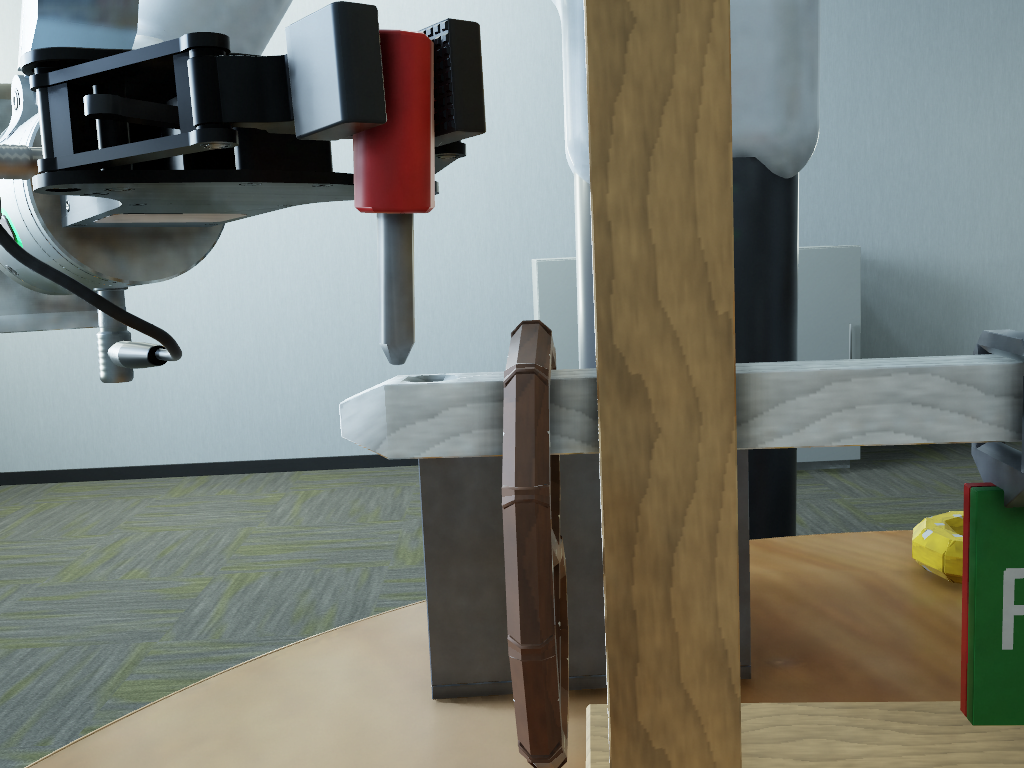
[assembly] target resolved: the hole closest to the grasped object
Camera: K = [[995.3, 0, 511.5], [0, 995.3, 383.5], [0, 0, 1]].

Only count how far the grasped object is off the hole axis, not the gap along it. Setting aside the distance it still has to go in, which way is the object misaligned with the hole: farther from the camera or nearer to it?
Farther
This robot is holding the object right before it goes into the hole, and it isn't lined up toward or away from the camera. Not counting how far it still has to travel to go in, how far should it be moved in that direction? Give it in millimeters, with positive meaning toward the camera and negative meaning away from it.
+3.1 mm
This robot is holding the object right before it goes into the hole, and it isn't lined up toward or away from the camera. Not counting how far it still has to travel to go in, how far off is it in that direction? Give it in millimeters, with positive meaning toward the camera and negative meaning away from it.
-3.1 mm
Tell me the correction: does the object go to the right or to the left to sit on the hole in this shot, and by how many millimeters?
To the right, 5.7 millimeters
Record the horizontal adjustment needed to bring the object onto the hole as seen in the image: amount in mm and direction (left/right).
5.7 mm right
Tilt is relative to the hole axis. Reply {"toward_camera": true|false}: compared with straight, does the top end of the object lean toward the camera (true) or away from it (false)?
{"toward_camera": true}
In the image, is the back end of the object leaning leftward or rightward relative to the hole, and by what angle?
Rightward, 3°
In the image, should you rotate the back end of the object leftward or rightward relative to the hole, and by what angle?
Leftward, 3°
